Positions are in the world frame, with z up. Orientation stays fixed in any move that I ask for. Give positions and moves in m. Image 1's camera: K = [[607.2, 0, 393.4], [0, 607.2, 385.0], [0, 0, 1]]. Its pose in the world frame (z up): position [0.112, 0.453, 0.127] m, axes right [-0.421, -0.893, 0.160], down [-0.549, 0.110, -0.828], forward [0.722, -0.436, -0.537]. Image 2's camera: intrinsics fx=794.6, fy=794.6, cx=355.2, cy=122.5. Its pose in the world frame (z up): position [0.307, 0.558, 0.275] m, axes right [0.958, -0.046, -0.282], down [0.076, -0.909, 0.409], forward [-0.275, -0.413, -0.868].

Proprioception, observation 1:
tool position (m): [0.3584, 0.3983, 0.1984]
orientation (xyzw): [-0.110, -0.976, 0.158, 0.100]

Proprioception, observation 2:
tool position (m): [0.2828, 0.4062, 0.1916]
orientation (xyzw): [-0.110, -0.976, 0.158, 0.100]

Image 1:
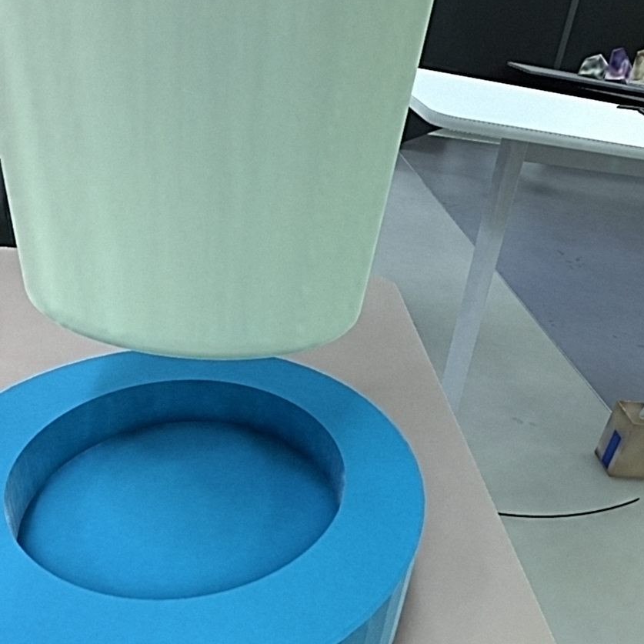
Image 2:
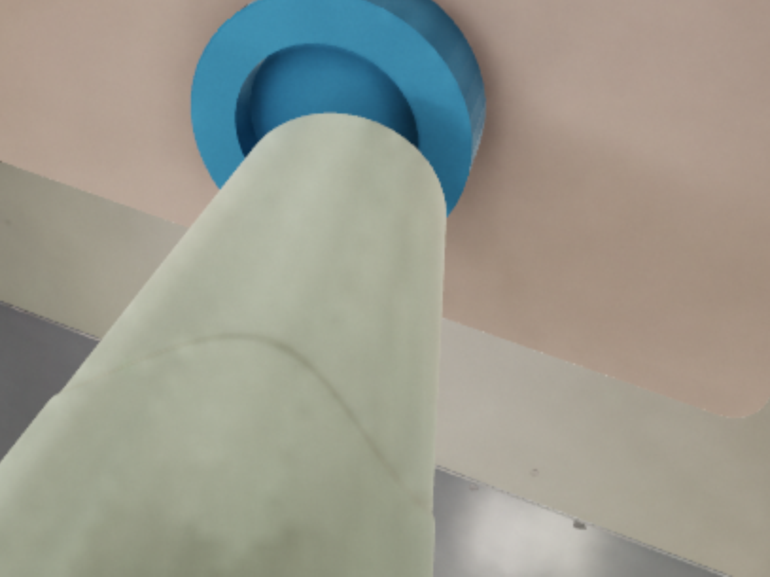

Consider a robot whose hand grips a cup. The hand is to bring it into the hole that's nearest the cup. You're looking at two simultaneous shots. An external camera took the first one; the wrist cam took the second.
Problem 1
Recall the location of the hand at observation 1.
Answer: [0.3584, 0.3983, 0.1984]

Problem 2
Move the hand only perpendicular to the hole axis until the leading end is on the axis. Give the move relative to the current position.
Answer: [-0.0165, 0.0072, 0.0000]

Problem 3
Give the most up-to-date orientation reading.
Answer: [-0.110, -0.976, 0.158, 0.100]
